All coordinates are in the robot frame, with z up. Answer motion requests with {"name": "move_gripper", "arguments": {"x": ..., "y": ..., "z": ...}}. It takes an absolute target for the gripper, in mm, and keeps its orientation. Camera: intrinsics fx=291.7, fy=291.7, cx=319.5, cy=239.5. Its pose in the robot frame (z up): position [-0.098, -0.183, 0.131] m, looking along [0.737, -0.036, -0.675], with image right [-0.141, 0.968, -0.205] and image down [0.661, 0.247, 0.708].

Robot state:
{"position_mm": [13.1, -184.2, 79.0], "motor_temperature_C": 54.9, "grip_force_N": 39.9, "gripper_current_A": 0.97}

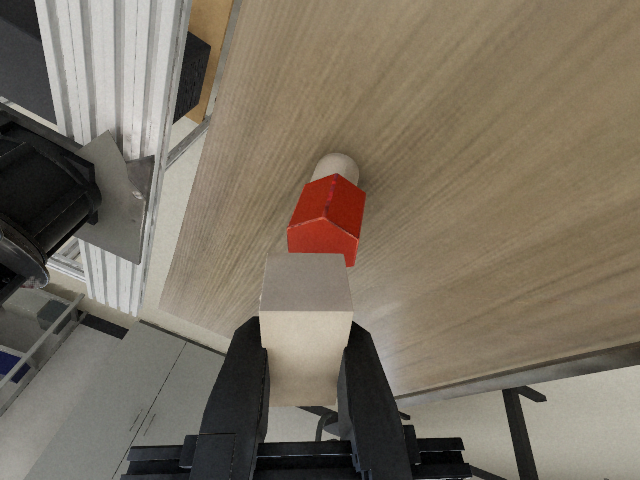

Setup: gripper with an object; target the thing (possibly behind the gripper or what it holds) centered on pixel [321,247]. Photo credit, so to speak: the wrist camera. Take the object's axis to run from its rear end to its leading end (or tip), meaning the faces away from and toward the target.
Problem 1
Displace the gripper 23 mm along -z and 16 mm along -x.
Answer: {"name": "move_gripper", "arguments": {"x": -2.9, "y": -184.2, "z": 56.0}}
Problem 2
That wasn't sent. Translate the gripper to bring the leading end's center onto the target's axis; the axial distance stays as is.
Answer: {"name": "move_gripper", "arguments": {"x": 15.4, "y": -183.8, "z": 79.0}}
